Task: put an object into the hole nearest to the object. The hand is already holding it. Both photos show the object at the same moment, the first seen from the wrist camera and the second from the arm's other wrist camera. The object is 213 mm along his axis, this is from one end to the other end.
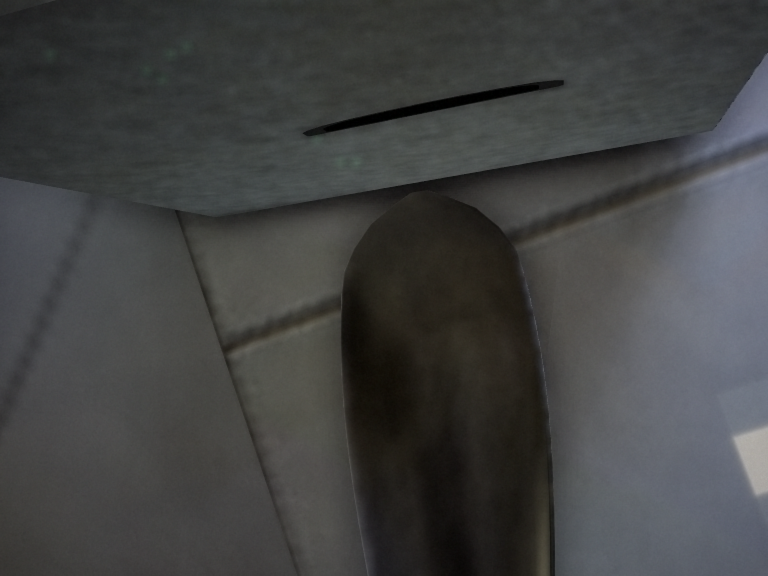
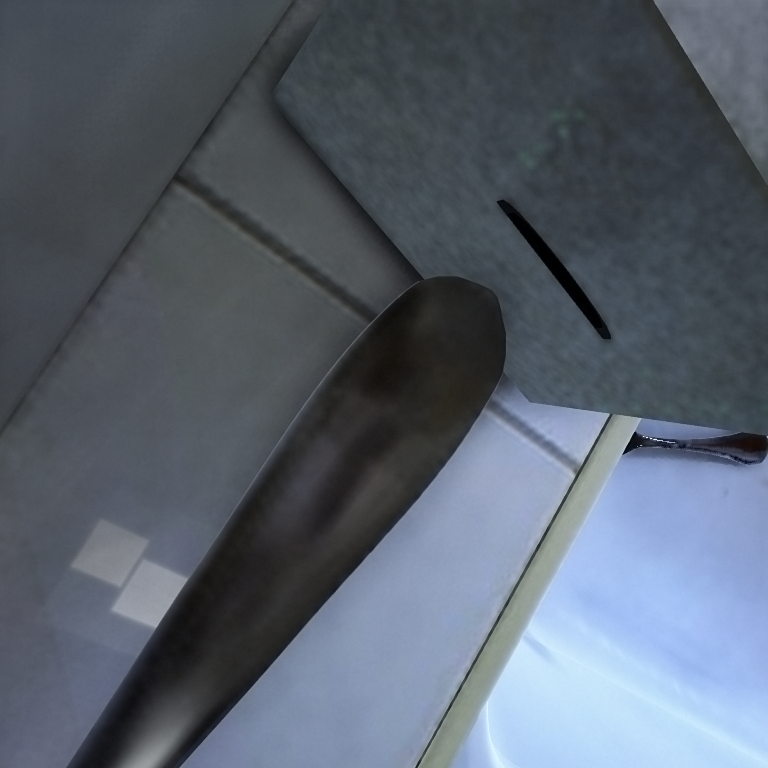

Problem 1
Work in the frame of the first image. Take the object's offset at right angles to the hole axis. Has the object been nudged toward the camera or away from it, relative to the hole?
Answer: Away from it
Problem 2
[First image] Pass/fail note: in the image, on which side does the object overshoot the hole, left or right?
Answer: Left
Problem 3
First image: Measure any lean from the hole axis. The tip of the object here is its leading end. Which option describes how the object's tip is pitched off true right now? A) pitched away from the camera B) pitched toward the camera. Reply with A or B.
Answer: A
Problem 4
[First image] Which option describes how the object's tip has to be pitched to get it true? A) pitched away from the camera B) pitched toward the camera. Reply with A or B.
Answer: B
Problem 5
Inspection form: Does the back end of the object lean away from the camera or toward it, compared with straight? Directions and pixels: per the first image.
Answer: The back end leans 8° toward the camera.
